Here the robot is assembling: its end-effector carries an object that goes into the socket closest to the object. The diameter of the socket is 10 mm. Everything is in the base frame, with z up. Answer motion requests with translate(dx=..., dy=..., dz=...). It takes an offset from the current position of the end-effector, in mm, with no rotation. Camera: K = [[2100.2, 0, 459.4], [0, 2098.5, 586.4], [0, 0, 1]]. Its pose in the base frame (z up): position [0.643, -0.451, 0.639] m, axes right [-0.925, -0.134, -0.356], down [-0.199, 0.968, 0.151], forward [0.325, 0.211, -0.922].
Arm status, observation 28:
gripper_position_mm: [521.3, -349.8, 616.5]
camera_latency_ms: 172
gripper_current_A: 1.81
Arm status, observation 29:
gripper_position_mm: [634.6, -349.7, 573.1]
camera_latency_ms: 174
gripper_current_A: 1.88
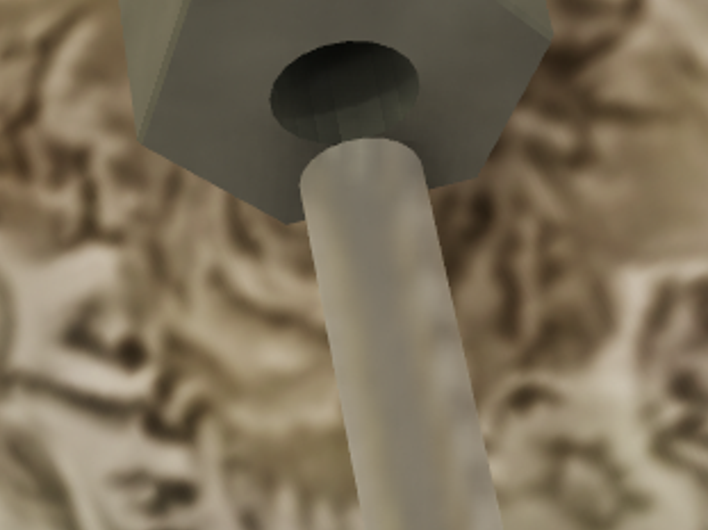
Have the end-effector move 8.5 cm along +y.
translate(dx=0.0, dy=85.0, dz=0.0)
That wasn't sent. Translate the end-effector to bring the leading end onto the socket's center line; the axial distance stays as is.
translate(dx=-0.3, dy=-1.1, dz=1.4)
